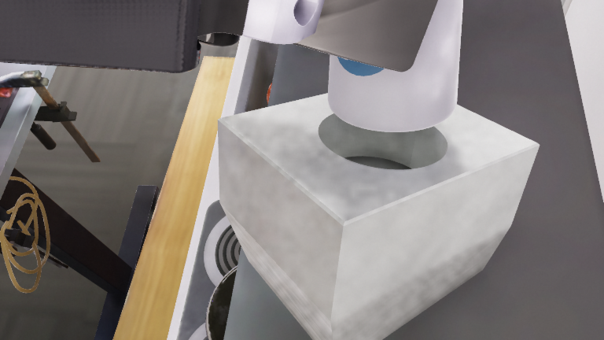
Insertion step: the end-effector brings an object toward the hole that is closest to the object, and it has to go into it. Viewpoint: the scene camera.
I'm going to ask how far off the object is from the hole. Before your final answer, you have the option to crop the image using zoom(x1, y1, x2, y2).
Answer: zoom(250, 40, 470, 260)
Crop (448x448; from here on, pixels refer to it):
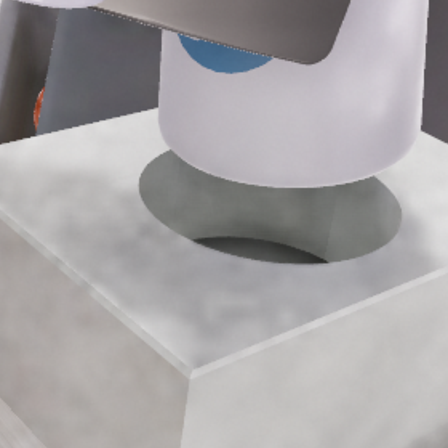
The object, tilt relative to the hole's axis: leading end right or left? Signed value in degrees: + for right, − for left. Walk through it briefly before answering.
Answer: Leading end at (285,137)
10 mm back along its center line: (289,67)
If it were straight, that would be at (297,68)
The difference has a component of 7.8 px left
At about 7.67 px/mm, that's 7.8 / 7.67 = 1.0 mm
Its rear end leans asin(1.0 / 10) = 6° that way, so its leading end points right
Final answer: 6
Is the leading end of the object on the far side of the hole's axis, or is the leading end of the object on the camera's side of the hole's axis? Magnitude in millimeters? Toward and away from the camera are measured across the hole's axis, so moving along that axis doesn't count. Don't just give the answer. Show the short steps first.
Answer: Leading end at (285,137), hole at (269,194)
Gap along the axis ≈ 6.3 mm
Pushed straight in, it lands at (278,178)
Its miss has a component of 17.1 px away from the camera
Scale that way ≈ 3.25 px/mm
Offset = 17.1 / 3.25 = 5.3 mm
Final answer: Far side, 5.3 mm
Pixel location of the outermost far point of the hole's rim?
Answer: (278,141)
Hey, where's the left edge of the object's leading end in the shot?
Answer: (162,131)
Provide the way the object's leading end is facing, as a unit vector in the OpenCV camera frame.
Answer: [0.04, 0.86, 0.51]
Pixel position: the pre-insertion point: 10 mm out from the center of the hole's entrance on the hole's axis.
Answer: (280,126)
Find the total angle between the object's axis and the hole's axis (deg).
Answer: 6°
